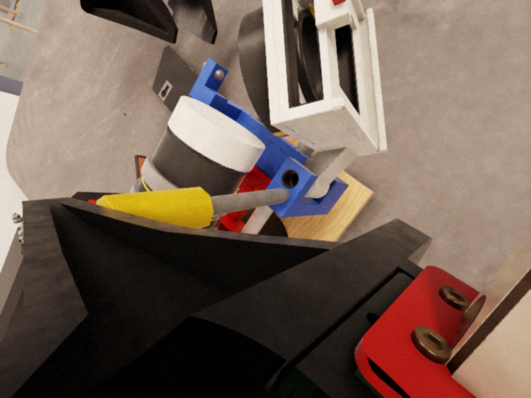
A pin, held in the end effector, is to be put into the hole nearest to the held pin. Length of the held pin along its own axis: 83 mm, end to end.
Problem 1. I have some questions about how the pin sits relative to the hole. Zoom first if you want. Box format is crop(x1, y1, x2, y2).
crop(230, 130, 330, 230)
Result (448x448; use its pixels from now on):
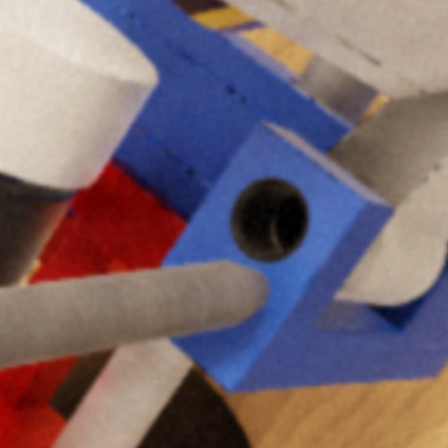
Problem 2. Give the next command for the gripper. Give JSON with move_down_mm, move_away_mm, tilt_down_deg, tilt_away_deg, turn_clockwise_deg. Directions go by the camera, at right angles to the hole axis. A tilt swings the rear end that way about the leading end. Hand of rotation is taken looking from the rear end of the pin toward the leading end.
{"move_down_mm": -7.6, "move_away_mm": 0.1, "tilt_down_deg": -8, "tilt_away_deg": -11, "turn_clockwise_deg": 0}
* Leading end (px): (255, 288)
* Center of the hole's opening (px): (269, 220)
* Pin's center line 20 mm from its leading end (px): (131, 308)
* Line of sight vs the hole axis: 25 deg
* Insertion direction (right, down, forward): [0.49, 0.02, 0.87]
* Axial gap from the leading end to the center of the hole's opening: 1.5 mm
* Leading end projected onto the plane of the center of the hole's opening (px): (261, 289)
